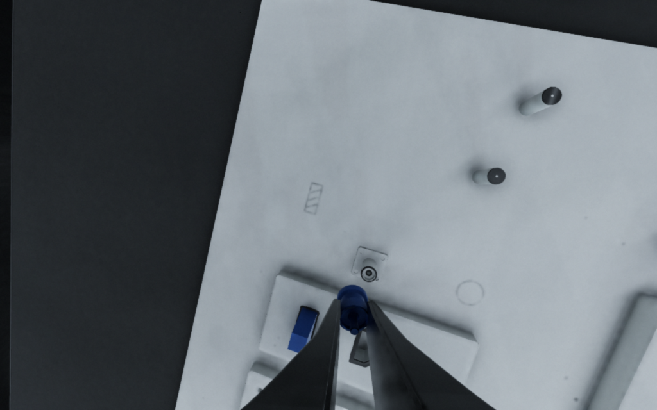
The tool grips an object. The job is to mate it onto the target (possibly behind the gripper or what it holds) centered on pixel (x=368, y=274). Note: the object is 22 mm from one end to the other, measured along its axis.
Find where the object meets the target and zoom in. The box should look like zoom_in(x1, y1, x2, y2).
zoom_in(300, 240, 410, 350)
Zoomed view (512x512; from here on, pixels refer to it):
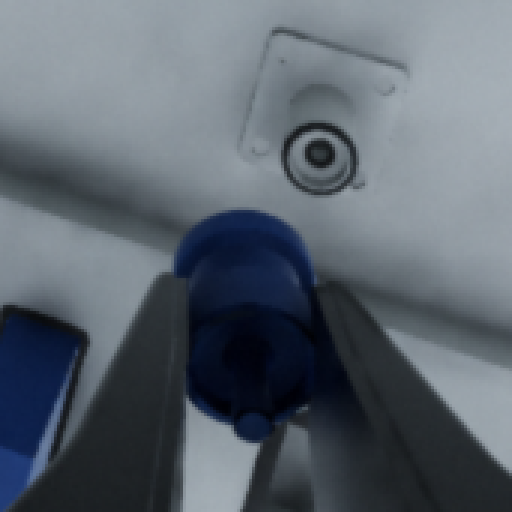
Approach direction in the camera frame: [0.17, -0.09, 0.98]
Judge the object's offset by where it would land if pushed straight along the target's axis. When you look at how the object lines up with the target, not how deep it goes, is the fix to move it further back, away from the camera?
No
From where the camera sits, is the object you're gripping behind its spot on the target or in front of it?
Behind
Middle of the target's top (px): [319, 160]
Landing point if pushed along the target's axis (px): [252, 212]
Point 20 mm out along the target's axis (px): [316, 234]
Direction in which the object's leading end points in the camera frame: [0.05, -0.26, 0.97]
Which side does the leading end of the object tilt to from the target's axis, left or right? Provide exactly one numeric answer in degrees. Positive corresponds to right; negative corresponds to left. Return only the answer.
-8.0
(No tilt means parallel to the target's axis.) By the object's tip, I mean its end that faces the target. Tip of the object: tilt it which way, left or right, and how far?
8.0° to the right
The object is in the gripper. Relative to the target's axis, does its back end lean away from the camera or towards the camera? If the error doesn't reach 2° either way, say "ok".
Away
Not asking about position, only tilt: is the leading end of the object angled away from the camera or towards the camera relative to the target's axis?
Towards
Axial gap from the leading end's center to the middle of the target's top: 14 mm
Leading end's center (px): [242, 268]
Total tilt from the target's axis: 12.2°
